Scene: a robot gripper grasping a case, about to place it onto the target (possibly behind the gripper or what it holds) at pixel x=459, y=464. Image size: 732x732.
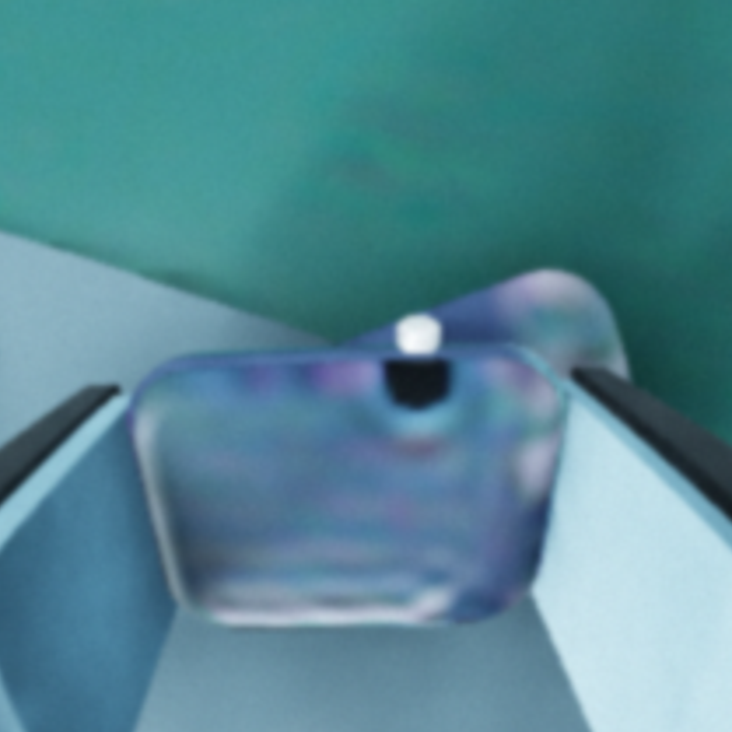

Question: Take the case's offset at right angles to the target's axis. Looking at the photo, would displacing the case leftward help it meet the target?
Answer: No
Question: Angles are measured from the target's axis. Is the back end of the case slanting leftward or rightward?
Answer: It slants rightward.
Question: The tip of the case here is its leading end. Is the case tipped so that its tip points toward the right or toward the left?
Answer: Its tip points toward the left.
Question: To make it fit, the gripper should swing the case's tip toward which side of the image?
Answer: Right
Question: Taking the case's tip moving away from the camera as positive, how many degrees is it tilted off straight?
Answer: -5°
